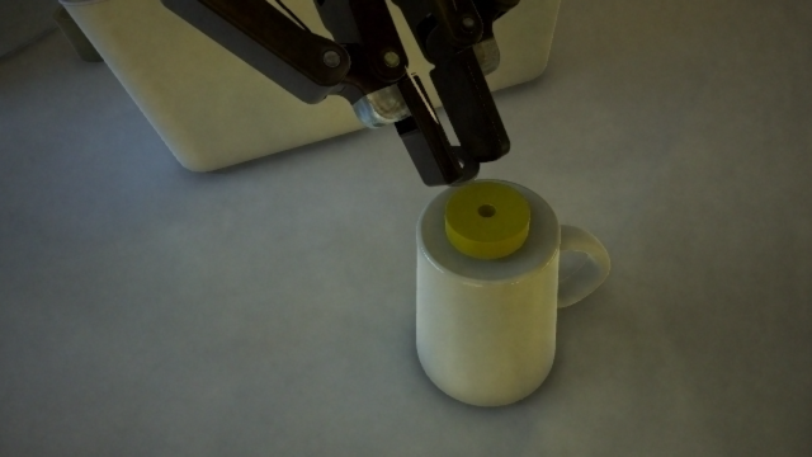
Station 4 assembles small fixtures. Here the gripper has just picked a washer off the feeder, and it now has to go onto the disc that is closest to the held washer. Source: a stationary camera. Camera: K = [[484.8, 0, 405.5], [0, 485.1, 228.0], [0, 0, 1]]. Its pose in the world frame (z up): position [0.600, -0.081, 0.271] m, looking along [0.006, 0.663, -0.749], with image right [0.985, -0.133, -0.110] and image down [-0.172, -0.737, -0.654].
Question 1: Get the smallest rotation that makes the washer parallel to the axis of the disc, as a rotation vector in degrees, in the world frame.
[-6, -3, 0]
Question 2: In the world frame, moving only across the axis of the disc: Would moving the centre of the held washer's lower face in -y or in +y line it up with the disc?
+y
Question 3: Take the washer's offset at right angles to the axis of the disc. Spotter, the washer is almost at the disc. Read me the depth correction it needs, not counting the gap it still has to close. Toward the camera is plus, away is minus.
-5.5 mm
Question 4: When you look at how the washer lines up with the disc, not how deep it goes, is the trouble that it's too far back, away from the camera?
No
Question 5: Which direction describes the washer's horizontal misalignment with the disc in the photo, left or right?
Left
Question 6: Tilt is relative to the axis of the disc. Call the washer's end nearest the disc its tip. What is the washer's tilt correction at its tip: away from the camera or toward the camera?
The tip needs 6° toward the camera.
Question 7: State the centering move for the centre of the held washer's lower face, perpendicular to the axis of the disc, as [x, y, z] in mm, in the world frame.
[13.6, 2.7, 0.0]
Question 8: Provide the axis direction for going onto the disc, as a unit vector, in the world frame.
[0.00, 0.00, -1.00]
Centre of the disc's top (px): [486, 210]
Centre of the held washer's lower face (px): [454, 167]
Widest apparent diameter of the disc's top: 86 px
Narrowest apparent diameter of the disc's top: 62 px
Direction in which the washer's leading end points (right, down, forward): [0.04, 0.58, 0.82]
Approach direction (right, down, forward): [0.11, 0.65, 0.75]
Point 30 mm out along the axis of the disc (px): [488, 156]
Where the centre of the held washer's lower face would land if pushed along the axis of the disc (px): [456, 220]
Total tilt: 7°
